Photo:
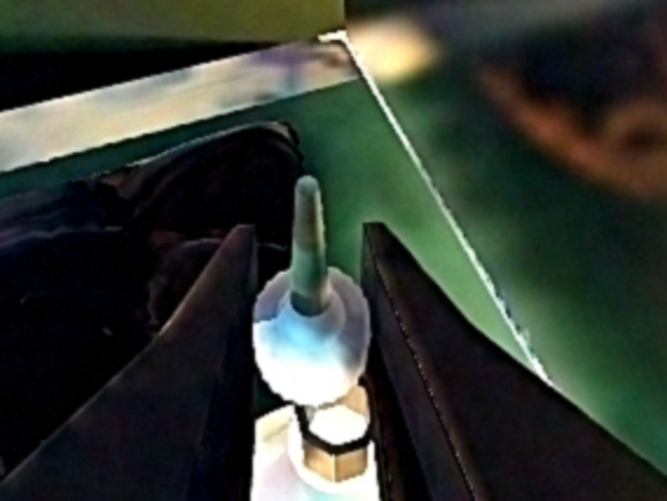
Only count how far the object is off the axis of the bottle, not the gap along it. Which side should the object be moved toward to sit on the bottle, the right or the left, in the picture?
right

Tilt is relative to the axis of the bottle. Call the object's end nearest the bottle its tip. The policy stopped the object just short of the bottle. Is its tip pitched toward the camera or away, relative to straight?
Its tip is pitched away from the camera.

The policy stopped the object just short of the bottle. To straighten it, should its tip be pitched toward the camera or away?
Its tip should be pitched toward the camera.

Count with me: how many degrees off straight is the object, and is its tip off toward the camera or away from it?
14 degrees, away from the camera.

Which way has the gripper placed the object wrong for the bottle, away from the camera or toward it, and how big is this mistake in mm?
Away from the camera, 7.3 mm.
